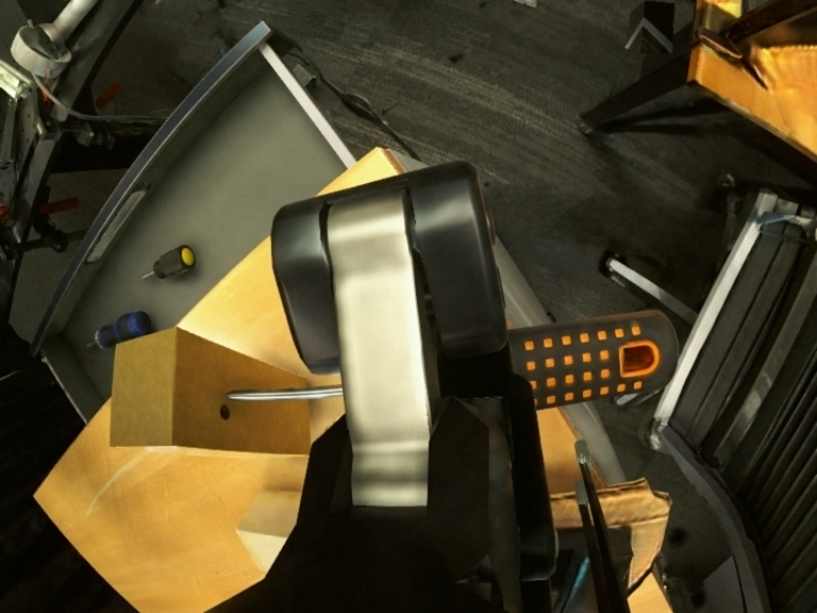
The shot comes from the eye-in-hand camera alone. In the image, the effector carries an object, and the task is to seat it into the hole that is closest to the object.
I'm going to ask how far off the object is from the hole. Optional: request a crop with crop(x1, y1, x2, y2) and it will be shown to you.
crop(180, 340, 290, 450)
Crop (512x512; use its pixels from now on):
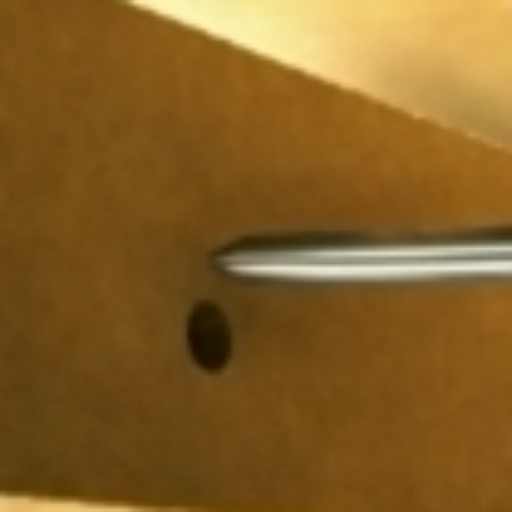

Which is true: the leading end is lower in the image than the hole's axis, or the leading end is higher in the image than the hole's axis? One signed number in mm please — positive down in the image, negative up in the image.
-6.8
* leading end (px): (212, 261)
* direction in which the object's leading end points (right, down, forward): [-0.98, 0.13, 0.15]
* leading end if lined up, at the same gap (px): (222, 335)
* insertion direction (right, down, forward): [-0.95, 0.21, 0.23]
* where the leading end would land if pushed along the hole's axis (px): (200, 262)
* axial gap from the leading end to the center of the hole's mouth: 1.5 mm
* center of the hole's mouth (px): (209, 336)
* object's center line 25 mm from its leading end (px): (449, 247)

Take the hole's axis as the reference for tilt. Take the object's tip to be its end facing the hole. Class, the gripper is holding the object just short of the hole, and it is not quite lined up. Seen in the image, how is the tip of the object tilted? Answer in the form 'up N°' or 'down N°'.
up 3.8°
